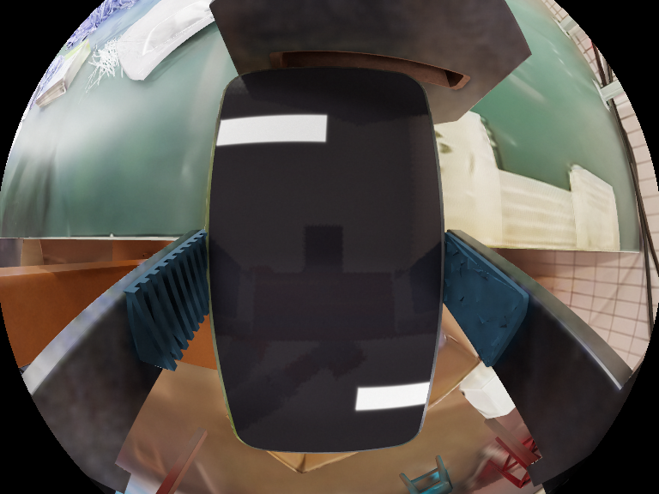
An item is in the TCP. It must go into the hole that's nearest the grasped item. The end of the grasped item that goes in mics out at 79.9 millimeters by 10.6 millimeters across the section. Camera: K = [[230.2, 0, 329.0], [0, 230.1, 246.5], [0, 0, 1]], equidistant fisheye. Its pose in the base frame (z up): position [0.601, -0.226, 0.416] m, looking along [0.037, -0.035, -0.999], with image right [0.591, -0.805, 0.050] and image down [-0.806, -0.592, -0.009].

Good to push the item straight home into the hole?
No. Shift the item 21.6 mm to the right and 3.4 mm away from the viewer. Then guide it straight in.
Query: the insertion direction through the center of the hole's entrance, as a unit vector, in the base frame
[0.80, 0.60, 0.00]
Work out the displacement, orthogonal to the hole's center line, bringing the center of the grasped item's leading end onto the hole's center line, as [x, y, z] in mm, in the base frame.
[13.1, -17.5, 0.7]
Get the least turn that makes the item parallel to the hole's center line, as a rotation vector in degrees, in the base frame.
[0, 1, 0]
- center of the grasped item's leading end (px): (325, 72)
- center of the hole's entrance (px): (377, 64)
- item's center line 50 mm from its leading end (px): (325, 187)
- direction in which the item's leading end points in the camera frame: [-0.01, -1.00, 0.00]
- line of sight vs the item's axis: 46.7°
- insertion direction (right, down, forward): [-0.01, -1.00, 0.01]
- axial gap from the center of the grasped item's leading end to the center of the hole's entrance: 6.7 mm
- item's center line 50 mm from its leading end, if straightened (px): (325, 186)
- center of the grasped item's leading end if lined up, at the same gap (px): (379, 75)
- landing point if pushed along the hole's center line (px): (325, 61)
